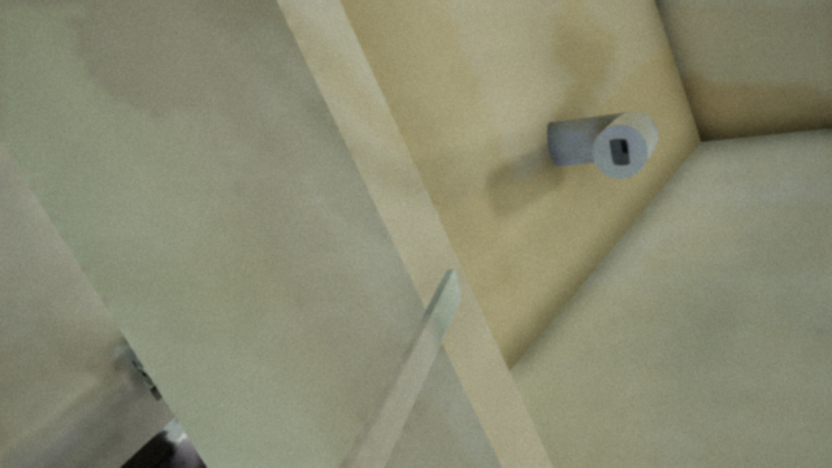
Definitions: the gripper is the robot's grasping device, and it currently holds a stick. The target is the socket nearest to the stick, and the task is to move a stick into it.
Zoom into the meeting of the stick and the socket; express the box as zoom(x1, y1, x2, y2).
zoom(310, 30, 700, 420)
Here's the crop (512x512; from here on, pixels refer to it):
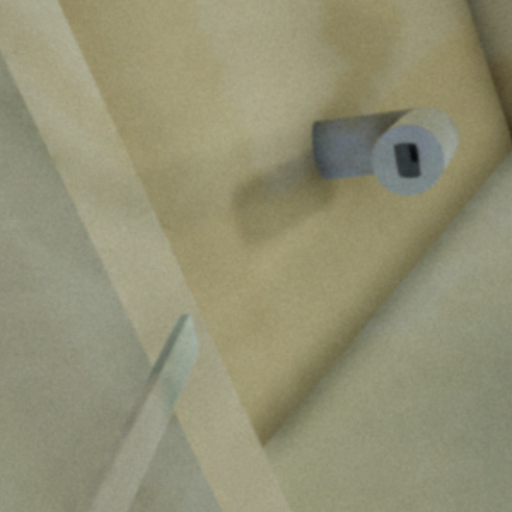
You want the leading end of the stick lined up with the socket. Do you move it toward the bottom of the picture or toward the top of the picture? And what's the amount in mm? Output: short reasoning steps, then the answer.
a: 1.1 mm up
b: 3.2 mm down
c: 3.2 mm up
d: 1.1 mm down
Leading end at [190, 332], socket at [407, 160]
Gap along the axis ≈ 163.6 mm
Pushed straight in, it lands at [387, 145]
Its miss has a component of 14.0 px toward the top of the picture
Scale that way ≈ 4.36 px/mm
Offset = 14.0 / 4.36 = 3.2 mm
Final answer: b
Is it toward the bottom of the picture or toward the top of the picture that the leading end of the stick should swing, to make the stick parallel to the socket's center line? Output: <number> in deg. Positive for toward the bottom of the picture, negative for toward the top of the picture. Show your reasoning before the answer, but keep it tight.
Leading end at [190, 332]
30 mm back along its center line: [126, 443]
If it were straight, that would be at [94, 423]
The difference has a component of 17.2 px toward the bottom of the picture
At about 10.95 px/mm, that's 17.2 / 10.95 = 1.6 mm
Its rear end leans asin(1.6 / 30) = 3° that way, so its leading end points toward the top of the picture
Final answer: 3
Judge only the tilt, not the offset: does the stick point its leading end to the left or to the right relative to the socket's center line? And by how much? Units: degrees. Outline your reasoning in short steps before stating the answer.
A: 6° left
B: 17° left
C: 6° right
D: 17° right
Leading end at [190, 332]
30 mm back along its center line: [126, 443]
If it were straight, that would be at [94, 423]
The difference has a component of 31.5 px to the right
At about 10.99 px/mm, that's 31.5 / 10.99 = 2.9 mm
Its rear end leans asin(2.9 / 30) = 6° that way, so its leading end points to the left
Final answer: A
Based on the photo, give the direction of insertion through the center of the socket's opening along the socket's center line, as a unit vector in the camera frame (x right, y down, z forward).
[0.31, -0.21, 0.93]
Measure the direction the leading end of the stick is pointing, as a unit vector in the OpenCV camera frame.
[0.22, -0.27, 0.94]
